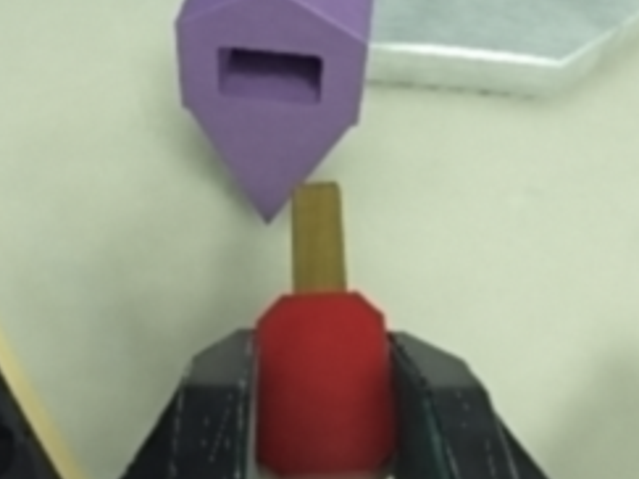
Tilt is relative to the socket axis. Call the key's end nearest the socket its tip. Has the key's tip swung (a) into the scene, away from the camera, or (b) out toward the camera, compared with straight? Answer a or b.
a
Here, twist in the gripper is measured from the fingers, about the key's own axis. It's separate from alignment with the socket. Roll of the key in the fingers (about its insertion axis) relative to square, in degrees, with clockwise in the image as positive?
-6°
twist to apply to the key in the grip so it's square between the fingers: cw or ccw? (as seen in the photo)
cw
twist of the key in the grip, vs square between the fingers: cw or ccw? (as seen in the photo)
ccw
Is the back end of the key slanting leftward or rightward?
It slants rightward.
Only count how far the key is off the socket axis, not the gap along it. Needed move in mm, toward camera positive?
-4.3 mm
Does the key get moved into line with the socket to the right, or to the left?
left
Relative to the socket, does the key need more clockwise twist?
Yes.
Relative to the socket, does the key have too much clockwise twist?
No.
